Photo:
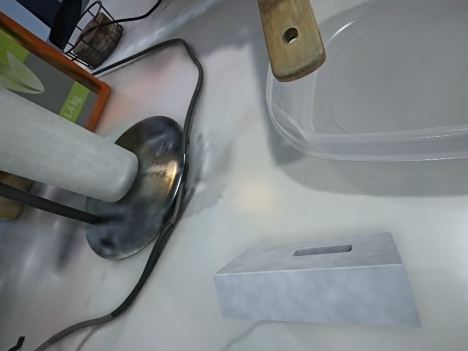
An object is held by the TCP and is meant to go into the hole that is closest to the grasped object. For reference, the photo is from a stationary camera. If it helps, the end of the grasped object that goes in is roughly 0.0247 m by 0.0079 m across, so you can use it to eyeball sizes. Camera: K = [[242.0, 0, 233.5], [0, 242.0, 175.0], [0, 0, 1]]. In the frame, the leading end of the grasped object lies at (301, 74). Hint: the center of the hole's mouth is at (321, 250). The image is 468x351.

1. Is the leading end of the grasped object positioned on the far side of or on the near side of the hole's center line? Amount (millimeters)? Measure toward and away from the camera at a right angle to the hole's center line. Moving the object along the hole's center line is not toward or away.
Near side, 3.7 mm
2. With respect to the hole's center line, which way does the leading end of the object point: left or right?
Left
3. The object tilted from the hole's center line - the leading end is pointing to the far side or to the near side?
Near side
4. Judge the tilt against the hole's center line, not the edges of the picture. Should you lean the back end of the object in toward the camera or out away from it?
toward
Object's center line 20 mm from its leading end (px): (292, 39)
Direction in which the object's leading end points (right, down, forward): [0.15, 0.96, -0.25]
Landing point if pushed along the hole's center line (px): (348, 249)
